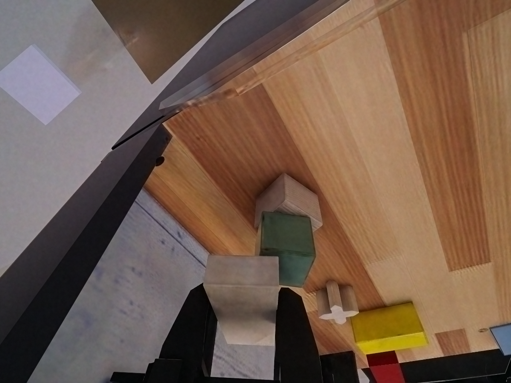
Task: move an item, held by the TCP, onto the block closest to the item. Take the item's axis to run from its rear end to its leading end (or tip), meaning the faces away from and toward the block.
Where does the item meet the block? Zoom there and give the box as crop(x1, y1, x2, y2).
crop(130, 173, 340, 383)
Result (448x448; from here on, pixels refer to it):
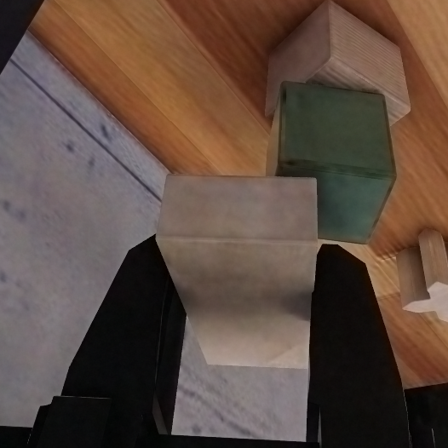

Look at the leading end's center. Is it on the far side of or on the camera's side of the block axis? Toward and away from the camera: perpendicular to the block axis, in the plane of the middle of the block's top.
far side

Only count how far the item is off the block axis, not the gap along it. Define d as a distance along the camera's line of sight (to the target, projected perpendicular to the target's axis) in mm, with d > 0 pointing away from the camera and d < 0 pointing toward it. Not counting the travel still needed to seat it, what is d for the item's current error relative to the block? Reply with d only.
11.9

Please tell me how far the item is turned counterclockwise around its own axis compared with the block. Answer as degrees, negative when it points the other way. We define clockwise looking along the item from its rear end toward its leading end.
9

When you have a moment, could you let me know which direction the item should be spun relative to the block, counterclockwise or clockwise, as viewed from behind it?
Clockwise

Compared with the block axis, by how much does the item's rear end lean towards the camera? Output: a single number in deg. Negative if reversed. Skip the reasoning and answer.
-10

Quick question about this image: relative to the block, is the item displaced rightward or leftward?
It's displaced leftward.

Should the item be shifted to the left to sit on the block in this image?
No

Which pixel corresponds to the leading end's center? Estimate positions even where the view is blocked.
(252, 261)

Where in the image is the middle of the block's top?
(326, 207)

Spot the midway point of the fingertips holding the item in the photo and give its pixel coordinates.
(249, 265)

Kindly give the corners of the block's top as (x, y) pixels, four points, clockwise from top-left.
(276, 161), (400, 177), (369, 248), (260, 234)

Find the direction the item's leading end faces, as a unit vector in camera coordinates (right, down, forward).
[0.05, -0.75, 0.66]

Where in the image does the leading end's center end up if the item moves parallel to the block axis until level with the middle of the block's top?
(254, 232)

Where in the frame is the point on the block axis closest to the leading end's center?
(327, 237)

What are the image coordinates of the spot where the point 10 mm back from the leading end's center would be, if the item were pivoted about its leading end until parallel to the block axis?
(249, 299)
